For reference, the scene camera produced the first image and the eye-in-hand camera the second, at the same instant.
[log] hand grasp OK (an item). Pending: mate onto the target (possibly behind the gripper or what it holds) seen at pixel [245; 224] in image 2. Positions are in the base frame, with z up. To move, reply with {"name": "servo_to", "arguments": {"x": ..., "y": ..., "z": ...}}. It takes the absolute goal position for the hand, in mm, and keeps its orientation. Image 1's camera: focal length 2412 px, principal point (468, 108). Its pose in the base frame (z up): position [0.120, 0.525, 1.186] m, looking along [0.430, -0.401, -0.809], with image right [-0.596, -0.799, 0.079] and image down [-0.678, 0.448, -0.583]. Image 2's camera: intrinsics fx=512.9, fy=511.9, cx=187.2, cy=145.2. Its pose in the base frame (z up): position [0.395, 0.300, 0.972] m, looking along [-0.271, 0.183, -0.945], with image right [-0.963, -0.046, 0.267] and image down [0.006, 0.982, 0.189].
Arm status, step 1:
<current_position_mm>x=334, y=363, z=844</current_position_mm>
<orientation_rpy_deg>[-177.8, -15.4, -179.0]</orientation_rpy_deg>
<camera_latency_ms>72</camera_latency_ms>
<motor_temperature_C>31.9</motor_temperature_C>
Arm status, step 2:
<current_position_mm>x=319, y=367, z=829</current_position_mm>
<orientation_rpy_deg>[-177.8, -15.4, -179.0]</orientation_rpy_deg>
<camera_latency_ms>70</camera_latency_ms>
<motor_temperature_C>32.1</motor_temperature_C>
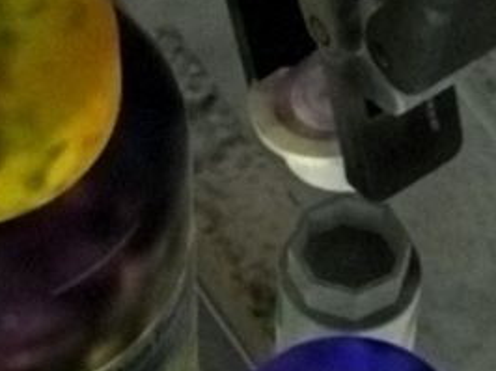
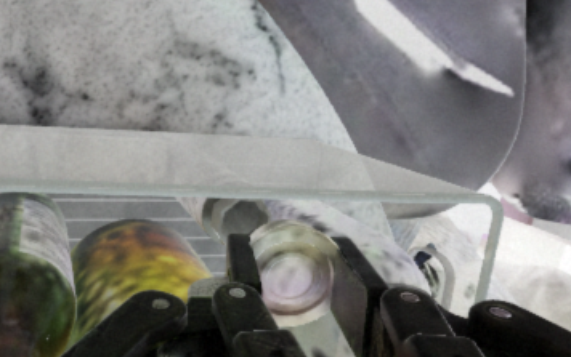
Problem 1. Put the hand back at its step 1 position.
{"name": "servo_to", "arguments": {"x": 334, "y": 363, "z": 844}}
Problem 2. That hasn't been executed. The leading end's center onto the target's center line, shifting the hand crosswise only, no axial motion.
{"name": "servo_to", "arguments": {"x": 318, "y": 368, "z": 829}}
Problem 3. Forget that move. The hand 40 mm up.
{"name": "servo_to", "arguments": {"x": 319, "y": 367, "z": 869}}
